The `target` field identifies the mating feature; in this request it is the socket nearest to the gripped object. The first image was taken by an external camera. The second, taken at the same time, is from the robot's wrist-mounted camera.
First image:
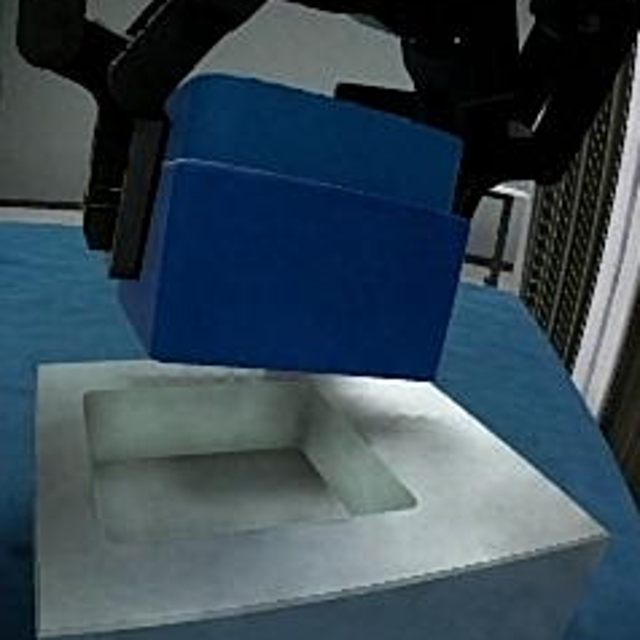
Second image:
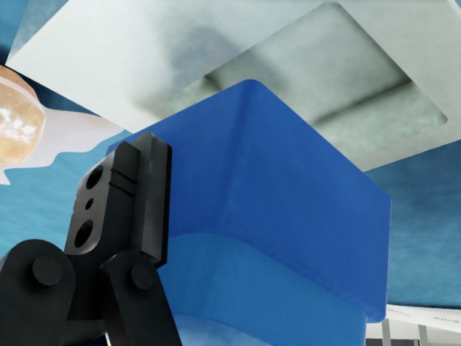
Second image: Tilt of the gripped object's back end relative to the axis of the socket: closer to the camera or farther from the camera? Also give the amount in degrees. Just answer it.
closer, 1.3°

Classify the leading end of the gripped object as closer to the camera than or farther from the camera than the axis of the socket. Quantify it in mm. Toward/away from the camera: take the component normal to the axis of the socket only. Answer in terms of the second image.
farther, 2 mm

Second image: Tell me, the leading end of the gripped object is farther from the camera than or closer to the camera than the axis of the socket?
farther
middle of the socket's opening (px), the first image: x=231, y=442
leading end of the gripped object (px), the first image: x=260, y=333
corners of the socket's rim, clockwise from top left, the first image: x=81, y=391, x=309, y=381, x=423, y=507, x=101, y=544
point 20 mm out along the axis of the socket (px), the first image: x=237, y=363
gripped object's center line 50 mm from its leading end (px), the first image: x=294, y=133
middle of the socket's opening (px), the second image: x=304, y=112
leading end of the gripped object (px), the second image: x=246, y=173
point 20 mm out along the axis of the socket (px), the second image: x=304, y=166
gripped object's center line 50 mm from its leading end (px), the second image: x=210, y=336
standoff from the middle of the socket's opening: 22 mm
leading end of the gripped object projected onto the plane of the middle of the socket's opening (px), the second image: x=249, y=115
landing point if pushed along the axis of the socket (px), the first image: x=252, y=412

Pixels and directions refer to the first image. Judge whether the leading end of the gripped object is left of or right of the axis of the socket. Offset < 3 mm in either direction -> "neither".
right
